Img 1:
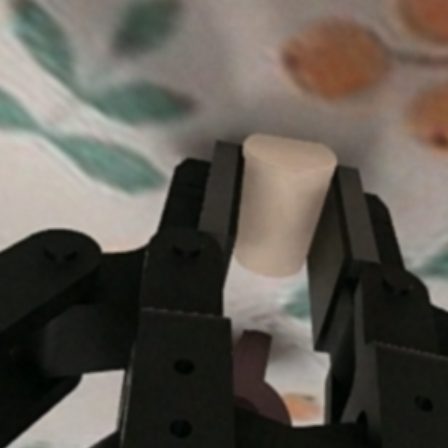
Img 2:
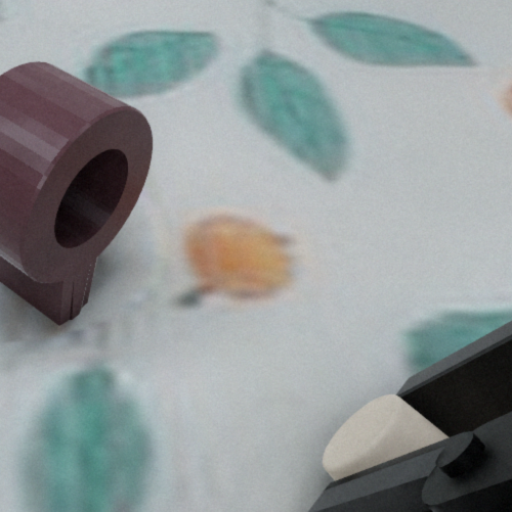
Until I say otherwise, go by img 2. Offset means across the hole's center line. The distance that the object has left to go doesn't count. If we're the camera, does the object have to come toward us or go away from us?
toward us
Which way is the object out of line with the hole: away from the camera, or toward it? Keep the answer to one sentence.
It is out of line away from the camera.
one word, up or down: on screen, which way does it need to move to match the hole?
up
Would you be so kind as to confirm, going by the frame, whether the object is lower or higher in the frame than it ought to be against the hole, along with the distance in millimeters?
Lower, 8.2 mm
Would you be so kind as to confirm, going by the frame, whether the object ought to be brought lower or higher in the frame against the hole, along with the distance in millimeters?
Higher, 8.2 mm
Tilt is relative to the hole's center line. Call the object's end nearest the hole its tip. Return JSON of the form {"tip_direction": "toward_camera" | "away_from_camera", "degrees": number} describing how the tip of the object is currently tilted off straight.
{"tip_direction": "toward_camera", "degrees": 19}
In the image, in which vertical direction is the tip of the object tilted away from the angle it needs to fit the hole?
Up
